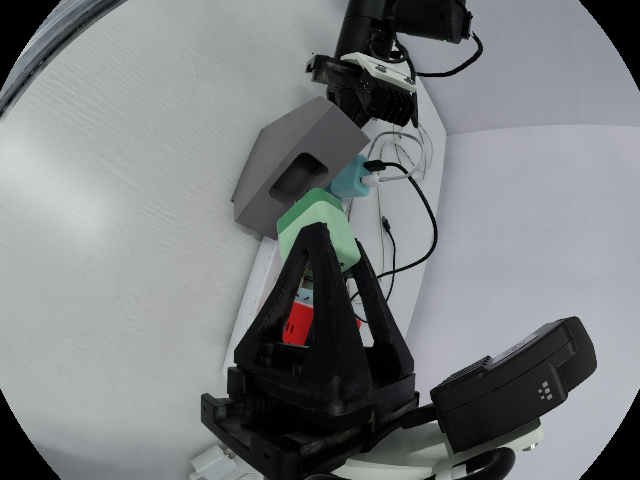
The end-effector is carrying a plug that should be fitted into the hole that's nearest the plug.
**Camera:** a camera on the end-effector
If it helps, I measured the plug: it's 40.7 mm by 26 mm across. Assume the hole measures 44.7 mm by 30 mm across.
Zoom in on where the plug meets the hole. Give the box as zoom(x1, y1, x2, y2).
zoom(250, 130, 360, 240)
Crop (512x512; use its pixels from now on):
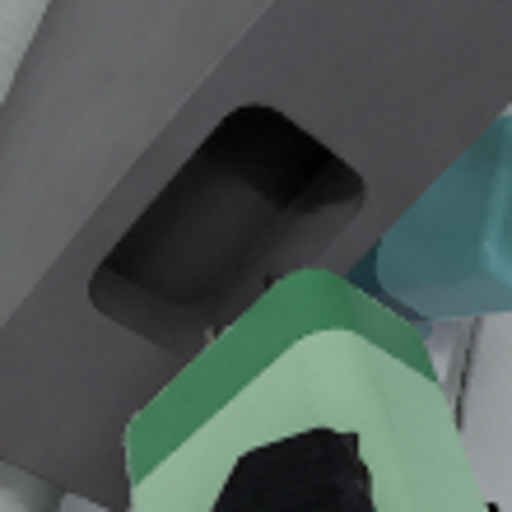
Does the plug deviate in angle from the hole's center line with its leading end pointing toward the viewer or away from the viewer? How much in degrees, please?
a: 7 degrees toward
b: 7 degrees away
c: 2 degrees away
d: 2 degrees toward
a
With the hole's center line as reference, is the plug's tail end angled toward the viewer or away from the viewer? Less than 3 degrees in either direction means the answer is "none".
away
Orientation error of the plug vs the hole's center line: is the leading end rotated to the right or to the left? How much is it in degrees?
right, 6 degrees
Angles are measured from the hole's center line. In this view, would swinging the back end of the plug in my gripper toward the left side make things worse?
Yes
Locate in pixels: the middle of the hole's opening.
(227, 241)
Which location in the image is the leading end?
(250, 308)
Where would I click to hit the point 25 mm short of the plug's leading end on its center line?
(281, 430)
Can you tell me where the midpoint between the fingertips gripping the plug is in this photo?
(384, 494)
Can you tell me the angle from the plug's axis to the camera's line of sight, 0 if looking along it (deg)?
42 degrees
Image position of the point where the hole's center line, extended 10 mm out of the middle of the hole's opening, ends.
(240, 271)
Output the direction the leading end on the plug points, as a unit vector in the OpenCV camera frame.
[-0.21, -0.78, 0.60]
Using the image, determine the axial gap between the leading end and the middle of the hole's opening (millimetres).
21 mm
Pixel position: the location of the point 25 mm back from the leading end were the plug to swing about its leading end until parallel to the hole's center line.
(293, 407)
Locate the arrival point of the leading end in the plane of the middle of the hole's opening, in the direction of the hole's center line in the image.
(222, 242)
